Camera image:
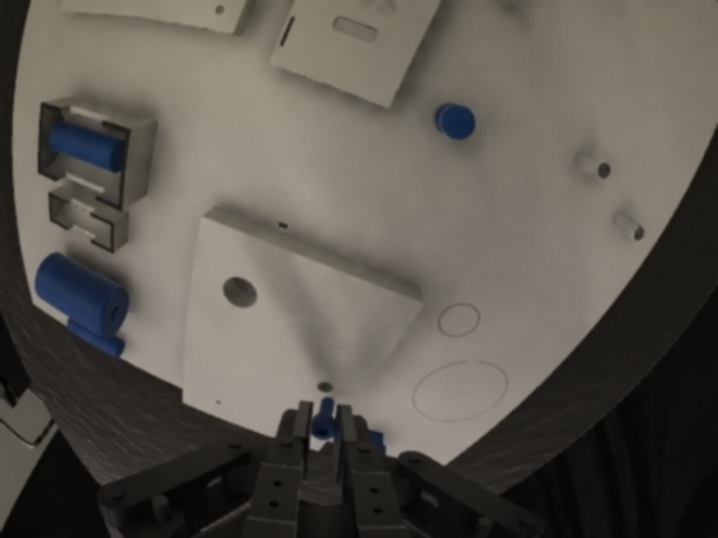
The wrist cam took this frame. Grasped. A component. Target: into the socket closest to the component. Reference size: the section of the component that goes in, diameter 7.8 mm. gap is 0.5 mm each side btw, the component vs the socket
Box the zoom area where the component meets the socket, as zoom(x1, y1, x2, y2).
zoom(260, 330, 410, 480)
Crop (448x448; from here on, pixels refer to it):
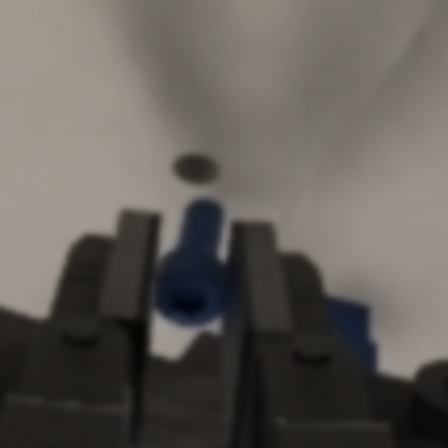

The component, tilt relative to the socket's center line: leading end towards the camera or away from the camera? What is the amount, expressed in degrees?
20° away

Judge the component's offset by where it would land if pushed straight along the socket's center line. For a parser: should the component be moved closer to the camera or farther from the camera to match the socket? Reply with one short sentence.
It should be moved closer to the camera.

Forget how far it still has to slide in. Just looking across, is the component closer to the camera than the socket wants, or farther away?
farther away

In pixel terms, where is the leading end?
[205, 214]

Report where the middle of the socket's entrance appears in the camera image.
[196, 170]

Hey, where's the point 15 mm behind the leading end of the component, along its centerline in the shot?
[195, 260]

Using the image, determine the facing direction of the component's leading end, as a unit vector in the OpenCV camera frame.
[0.03, -0.18, 0.98]

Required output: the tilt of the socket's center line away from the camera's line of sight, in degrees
51

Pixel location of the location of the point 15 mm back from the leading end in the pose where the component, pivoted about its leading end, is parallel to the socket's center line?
[195, 279]

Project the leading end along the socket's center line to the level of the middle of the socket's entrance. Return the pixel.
[208, 192]

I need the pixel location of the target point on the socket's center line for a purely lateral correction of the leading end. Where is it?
[192, 192]
